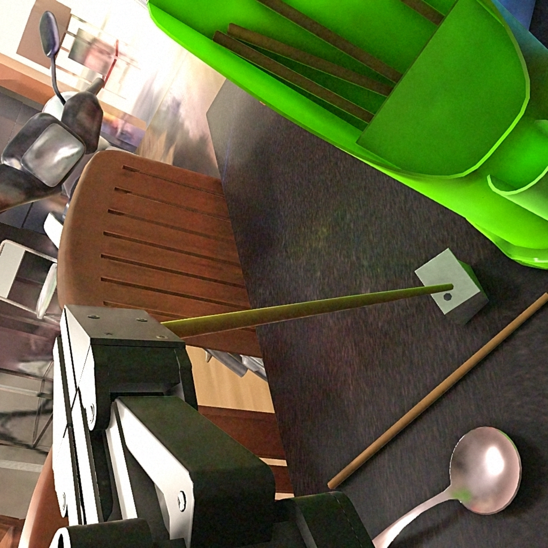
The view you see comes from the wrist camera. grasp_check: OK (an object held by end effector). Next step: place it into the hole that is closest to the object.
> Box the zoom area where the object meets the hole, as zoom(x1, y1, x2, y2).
zoom(400, 230, 500, 330)
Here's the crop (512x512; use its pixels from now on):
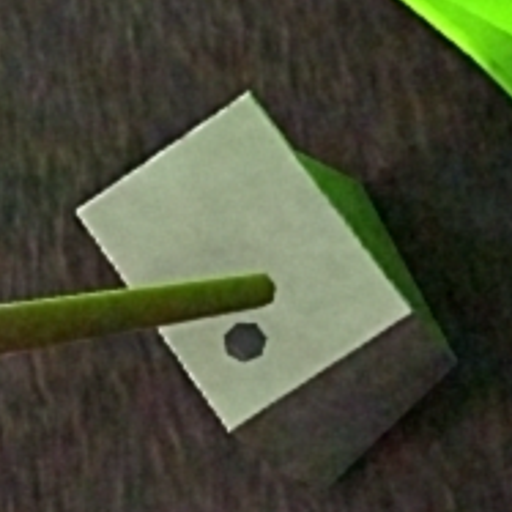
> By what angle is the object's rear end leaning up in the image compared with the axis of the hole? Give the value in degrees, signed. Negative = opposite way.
-14.3
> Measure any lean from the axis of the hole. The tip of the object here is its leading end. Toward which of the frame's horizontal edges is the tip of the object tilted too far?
Toward the top edge
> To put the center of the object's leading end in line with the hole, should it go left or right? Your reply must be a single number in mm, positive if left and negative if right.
6.8
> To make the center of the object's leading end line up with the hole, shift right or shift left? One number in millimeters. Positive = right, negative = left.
-6.8
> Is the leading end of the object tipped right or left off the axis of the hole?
Right
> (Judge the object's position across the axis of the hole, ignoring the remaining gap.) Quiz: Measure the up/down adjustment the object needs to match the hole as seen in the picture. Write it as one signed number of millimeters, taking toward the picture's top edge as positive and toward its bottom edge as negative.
-0.8 mm
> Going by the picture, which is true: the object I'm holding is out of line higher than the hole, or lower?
higher
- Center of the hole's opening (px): (244, 341)
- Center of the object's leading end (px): (259, 289)
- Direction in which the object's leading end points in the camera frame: [0.71, -0.06, 0.70]
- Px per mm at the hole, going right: 7.8
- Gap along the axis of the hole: 24.3 mm
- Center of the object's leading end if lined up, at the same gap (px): (204, 302)
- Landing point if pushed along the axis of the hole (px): (297, 330)
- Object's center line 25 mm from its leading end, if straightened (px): (215, 242)
